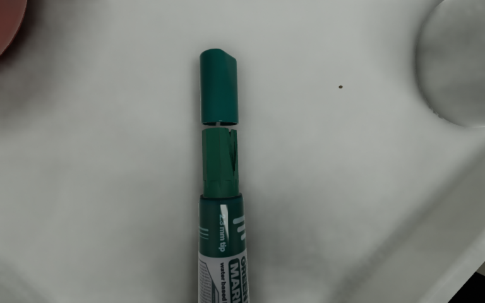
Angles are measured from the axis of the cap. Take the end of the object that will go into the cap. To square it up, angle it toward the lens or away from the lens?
Toward the lens
